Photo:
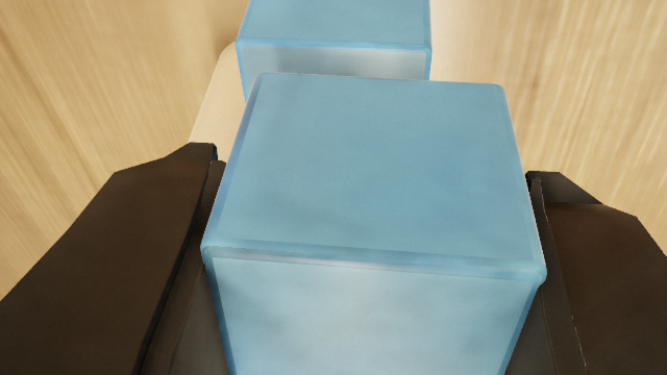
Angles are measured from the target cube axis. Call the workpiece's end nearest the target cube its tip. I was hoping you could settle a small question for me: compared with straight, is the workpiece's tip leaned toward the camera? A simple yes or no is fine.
No
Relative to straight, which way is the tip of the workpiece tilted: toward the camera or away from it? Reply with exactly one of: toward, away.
away
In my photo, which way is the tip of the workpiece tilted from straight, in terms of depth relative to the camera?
Away from the camera
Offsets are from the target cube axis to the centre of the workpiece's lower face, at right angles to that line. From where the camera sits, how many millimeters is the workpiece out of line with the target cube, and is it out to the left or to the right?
6.2 mm, to the right
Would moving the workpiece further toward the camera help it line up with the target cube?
No
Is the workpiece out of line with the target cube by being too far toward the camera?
Yes
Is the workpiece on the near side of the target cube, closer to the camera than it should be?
Yes
